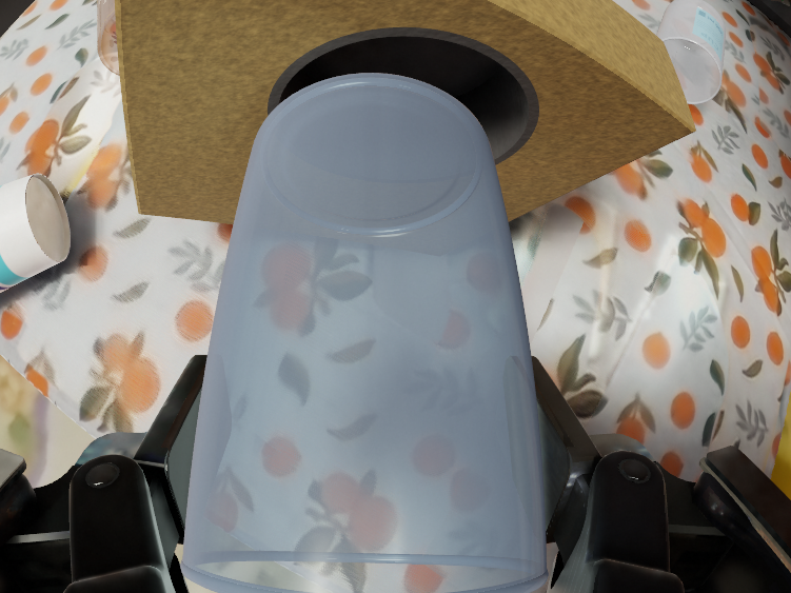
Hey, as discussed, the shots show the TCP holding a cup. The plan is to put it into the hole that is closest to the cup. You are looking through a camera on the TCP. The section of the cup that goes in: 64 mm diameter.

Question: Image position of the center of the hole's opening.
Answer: (403, 123)
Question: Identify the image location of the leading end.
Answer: (371, 165)
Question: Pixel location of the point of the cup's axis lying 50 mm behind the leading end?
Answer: (370, 340)
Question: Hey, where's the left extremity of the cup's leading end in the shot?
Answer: (257, 170)
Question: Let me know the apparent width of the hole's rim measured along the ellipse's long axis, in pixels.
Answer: 251 px
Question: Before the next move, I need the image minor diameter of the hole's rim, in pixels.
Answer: 144 px
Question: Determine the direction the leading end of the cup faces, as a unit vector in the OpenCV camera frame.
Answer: [0.03, -0.92, 0.39]
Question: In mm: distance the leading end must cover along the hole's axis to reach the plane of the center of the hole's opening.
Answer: 12.0 mm
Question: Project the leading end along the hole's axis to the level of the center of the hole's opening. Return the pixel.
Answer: (372, 128)
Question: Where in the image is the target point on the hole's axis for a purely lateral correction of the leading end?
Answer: (404, 160)
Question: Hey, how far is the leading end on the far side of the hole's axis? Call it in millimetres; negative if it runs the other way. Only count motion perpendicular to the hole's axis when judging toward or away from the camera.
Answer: 2.5
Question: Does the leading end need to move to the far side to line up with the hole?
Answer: no
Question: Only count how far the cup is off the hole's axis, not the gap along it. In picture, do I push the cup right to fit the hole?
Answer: Yes
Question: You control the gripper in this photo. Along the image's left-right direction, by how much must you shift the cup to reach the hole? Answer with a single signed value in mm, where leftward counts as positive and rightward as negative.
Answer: -8.6 mm
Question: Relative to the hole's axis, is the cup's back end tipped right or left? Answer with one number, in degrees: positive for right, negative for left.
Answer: 1
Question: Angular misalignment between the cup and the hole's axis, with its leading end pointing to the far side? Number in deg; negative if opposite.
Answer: 15
